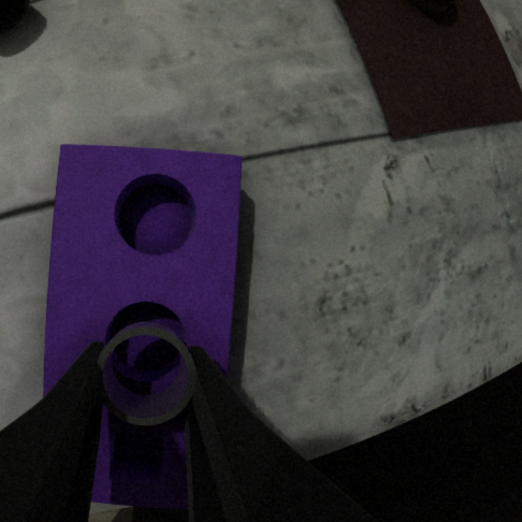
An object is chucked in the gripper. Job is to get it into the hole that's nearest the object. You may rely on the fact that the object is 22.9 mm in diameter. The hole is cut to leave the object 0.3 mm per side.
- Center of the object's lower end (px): (146, 361)
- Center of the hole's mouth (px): (145, 342)
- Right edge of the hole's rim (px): (186, 342)
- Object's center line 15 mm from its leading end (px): (145, 370)
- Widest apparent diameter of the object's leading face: 81 px
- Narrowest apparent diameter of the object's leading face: 79 px
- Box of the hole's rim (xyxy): [105, 301, 186, 381]
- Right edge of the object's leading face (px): (186, 361)
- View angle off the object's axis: 9°
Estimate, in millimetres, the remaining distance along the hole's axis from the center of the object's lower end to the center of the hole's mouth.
Hard to tell when looking along the axis: roughly 0 to 6 mm. A side view would help.
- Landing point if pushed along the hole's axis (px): (146, 359)
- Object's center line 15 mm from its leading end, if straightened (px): (144, 374)
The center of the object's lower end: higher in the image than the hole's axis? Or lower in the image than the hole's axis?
Lower
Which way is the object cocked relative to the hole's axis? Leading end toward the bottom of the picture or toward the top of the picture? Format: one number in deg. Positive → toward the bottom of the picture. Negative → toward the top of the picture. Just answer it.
4
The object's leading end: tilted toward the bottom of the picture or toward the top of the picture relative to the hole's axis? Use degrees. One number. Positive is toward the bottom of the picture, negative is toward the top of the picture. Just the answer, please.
4
